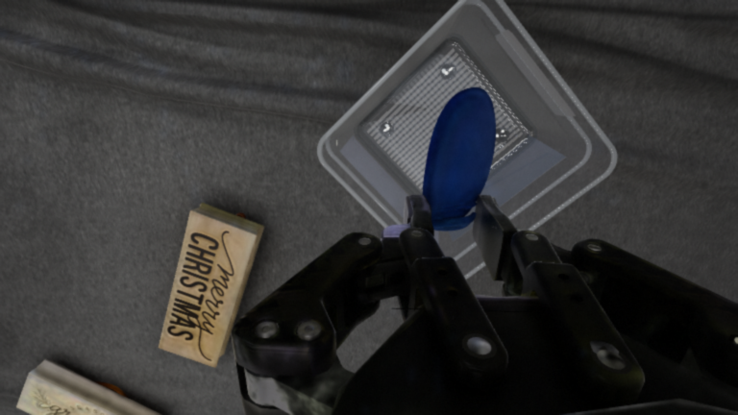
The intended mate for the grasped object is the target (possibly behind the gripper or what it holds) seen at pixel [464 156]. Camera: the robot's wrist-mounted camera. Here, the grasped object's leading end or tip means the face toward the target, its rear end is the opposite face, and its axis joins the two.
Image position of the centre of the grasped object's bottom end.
[458, 164]

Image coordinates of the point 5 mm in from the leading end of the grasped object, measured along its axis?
[460, 168]

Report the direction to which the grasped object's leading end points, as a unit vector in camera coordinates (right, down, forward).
[0.00, -0.44, 0.90]

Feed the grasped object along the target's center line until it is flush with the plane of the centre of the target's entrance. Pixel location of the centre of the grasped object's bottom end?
[456, 161]

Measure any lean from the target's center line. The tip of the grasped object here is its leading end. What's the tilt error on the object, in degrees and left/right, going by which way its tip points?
3.9° left

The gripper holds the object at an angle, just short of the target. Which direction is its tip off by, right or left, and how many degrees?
Left, 3.9 degrees

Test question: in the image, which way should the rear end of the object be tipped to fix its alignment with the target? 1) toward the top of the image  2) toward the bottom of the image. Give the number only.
1

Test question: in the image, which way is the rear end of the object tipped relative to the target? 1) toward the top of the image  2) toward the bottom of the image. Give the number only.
2

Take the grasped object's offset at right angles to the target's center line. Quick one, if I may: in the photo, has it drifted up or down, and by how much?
Down, 2.3 mm
